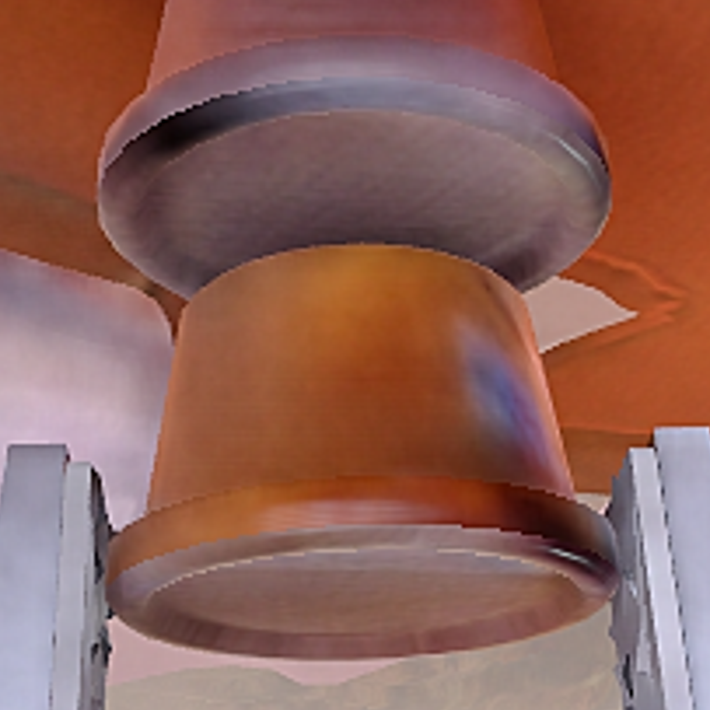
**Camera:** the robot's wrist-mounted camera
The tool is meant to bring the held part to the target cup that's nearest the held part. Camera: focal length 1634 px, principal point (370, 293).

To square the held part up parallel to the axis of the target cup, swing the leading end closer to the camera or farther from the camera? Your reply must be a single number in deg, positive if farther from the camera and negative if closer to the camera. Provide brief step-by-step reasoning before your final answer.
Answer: Leading end at (353, 315)
20 mm back along its center line: (361, 539)
If it were straight, that would be at (357, 538)
The difference has a component of 1.1 px farther from the camera
At about 3.6 px/mm, that's 1.1 / 3.6 = 0.3 mm
Its back end leans asin(0.3 / 20) = 1° that way, so its leading end points closer to the camera
Answer: 1
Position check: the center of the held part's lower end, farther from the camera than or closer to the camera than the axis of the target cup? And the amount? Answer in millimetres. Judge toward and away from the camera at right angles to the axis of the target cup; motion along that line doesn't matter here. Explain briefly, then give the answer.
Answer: Leading end at (353, 315), target cup at (355, 227)
Gap along the axis ≈ 1.9 mm
Pushed straight on, it lands at (353, 295)
Its miss has a component of 67.4 px farther from the camera
Scale that way ≈ 5.33 px/mm
Offset = 67.4 / 5.33 = 12.6 mm
Answer: 12.6 mm farther
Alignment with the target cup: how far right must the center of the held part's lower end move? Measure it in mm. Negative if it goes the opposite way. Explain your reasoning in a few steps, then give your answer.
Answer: Leading end at (353, 315), target cup at (355, 227)
Gap along the axis ≈ 1.9 mm
Pushed straight on, it lands at (353, 295)
Its miss has a component of 3.2 px left
Scale that way ≈ 11.95 px/mm
Offset = 3.2 / 11.95 = 0.3 mm
Answer: 0.3
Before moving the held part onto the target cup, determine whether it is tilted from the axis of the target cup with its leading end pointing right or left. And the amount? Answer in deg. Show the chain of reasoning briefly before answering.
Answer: Leading end at (353, 315)
20 mm back along its center line: (361, 539)
If it were straight, that would be at (357, 538)
The difference has a component of 3.3 px right
At about 12.27 px/mm, that's 3.3 / 12.27 = 0.3 mm
Its back end leans asin(0.3 / 20) = 1° that way, so its leading end points left
Answer: 1° left
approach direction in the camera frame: [-0.02, -0.90, 0.43]
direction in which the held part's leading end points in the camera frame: [-0.03, -0.91, 0.42]
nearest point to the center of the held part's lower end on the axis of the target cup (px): (355, 249)
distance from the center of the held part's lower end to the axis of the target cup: 12.6 mm
